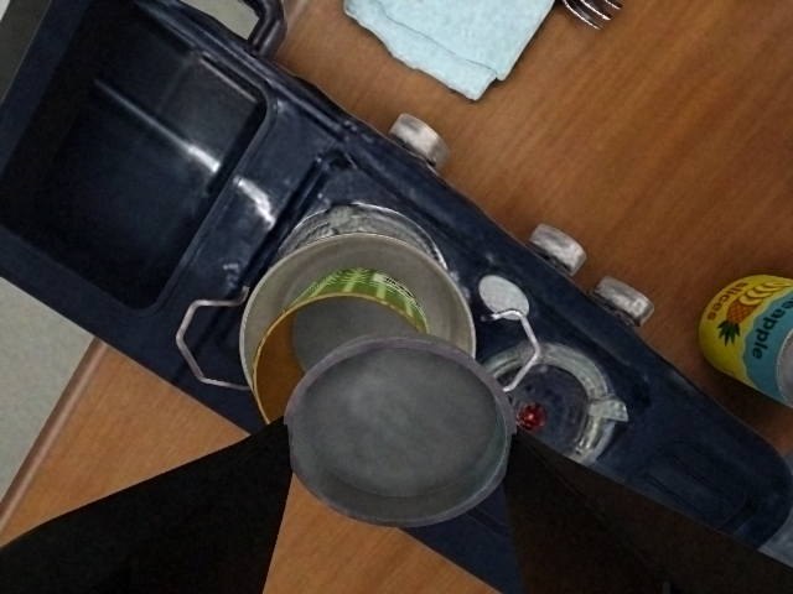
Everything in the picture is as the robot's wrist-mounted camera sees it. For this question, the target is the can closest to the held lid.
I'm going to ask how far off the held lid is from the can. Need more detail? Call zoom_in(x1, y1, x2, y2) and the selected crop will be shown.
zoom_in(190, 144, 640, 594)
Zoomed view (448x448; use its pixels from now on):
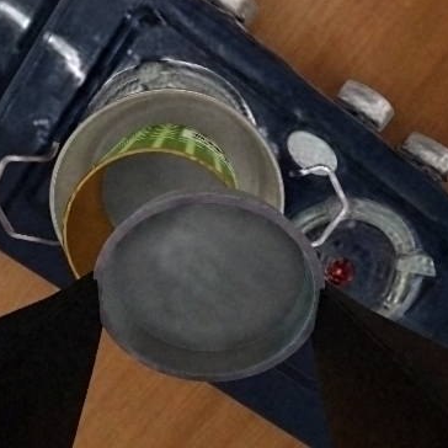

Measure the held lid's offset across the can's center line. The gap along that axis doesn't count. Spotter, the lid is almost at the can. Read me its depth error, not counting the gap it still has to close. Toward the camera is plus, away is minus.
-1 mm

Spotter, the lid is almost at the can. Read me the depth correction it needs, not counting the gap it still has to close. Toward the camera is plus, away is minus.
+1 mm

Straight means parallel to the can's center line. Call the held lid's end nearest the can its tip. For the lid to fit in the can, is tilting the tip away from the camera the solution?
Yes

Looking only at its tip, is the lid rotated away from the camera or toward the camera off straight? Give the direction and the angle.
Toward the camera, 8°

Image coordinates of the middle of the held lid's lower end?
x=208, y=272

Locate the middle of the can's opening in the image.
x=156, y=239

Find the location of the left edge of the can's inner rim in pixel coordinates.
x=65, y=227

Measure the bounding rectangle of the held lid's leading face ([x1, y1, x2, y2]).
[111, 184, 306, 347]

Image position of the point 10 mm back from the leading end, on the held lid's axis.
x=207, y=296

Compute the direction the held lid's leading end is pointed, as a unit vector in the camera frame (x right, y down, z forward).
[0.02, -0.36, 0.93]

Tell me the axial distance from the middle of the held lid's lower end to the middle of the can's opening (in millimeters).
15

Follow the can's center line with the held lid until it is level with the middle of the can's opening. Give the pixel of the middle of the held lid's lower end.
x=207, y=249
